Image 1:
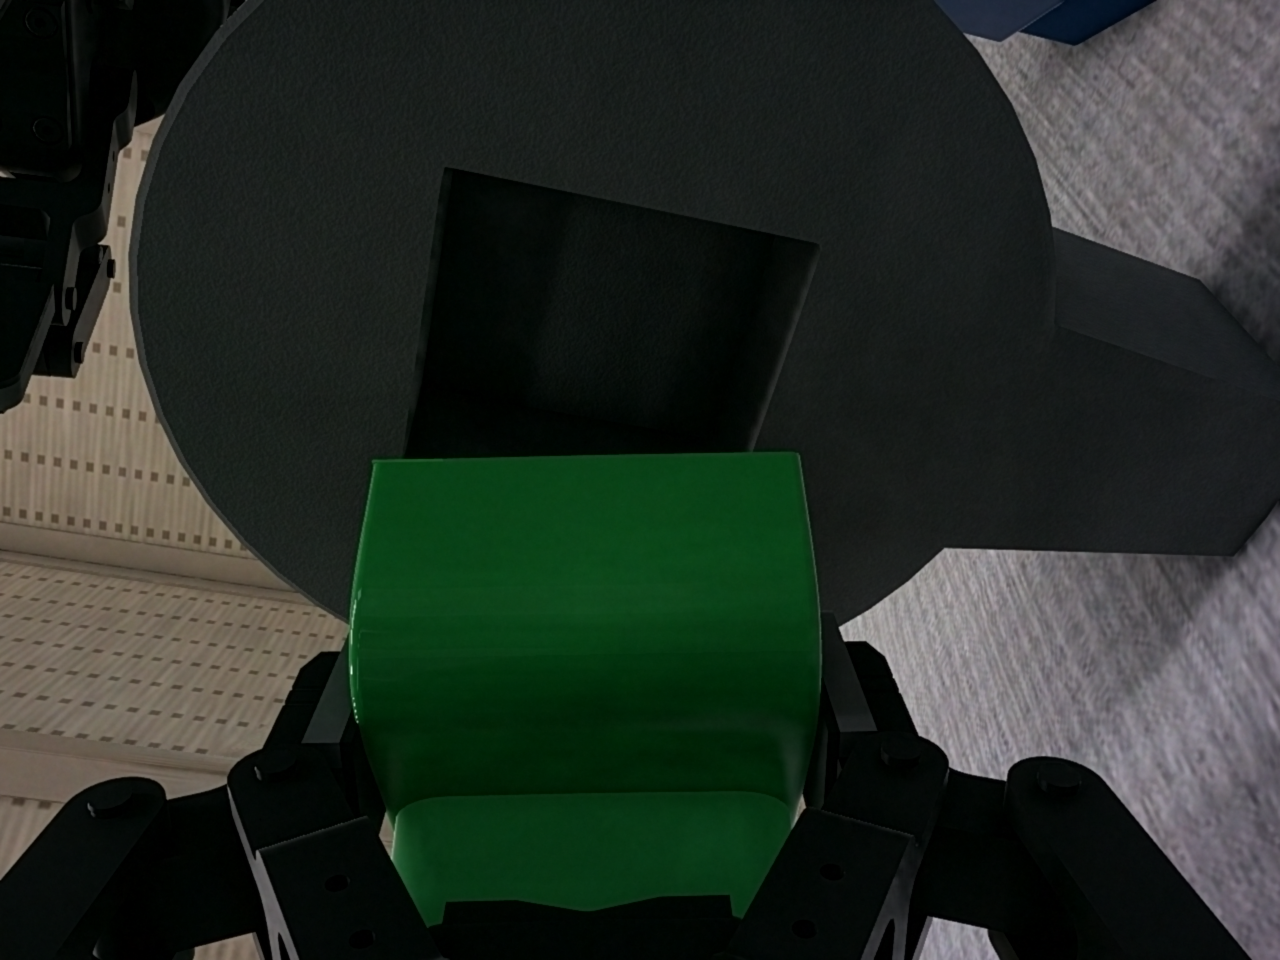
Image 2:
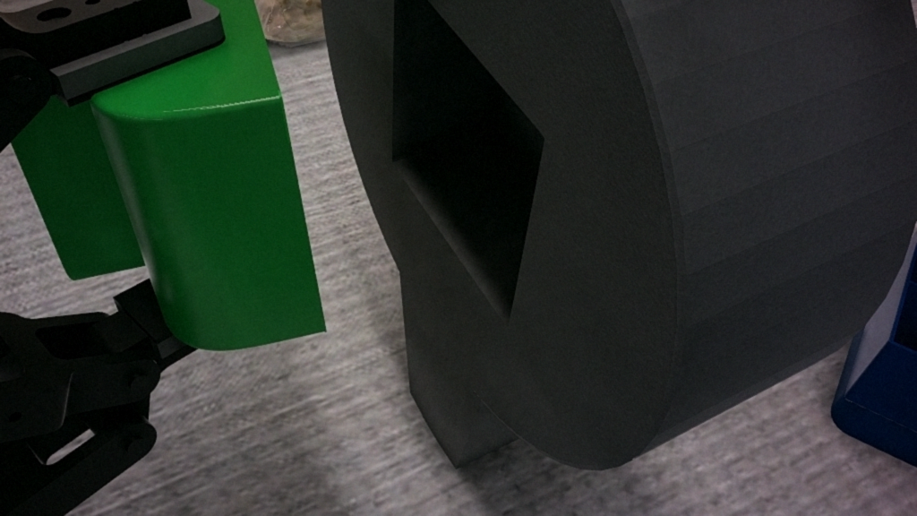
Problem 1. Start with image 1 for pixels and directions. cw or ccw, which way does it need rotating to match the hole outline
cw

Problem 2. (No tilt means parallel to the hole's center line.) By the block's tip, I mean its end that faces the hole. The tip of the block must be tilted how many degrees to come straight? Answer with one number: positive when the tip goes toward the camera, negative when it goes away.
-12.8°

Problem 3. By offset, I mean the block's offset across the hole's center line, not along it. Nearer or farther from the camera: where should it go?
nearer

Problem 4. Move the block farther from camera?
No
